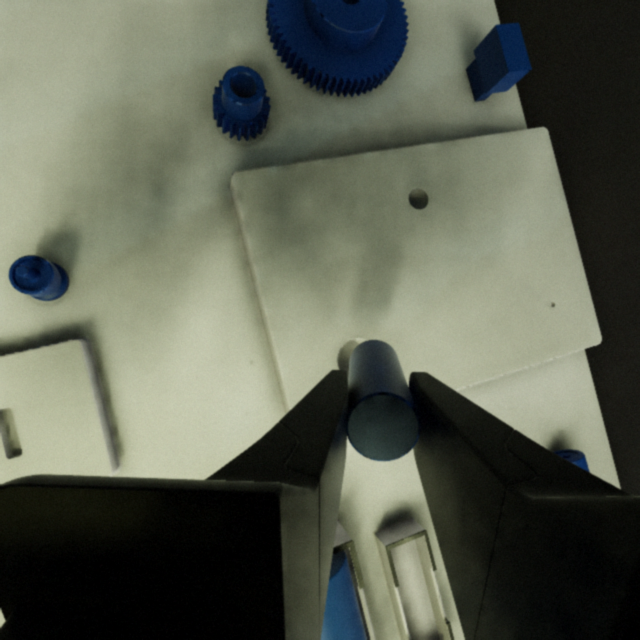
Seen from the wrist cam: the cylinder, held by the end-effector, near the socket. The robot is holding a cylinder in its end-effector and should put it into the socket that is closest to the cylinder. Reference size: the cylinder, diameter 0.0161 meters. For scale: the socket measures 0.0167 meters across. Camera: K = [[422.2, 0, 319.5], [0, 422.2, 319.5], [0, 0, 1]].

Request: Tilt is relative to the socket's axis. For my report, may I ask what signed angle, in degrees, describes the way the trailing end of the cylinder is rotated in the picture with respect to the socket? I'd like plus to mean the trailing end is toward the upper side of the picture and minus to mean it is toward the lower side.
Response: -16.2°
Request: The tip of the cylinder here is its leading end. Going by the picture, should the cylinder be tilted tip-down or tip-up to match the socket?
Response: tip-down
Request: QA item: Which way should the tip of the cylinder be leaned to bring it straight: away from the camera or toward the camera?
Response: The tip should be leaned 18.2° toward the camera.
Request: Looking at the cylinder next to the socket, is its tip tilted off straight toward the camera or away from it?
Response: Its tip is tilted off away from the camera.
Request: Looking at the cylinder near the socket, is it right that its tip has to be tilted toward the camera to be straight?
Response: Yes
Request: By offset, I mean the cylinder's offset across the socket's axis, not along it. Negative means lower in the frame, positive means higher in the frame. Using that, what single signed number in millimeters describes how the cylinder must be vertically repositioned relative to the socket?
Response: +0.9 mm
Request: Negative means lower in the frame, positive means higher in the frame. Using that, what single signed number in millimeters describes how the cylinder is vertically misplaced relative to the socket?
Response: -0.9 mm
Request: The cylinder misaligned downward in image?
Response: Yes
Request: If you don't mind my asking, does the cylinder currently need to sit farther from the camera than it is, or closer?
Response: farther
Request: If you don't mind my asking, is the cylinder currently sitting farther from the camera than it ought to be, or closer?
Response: closer
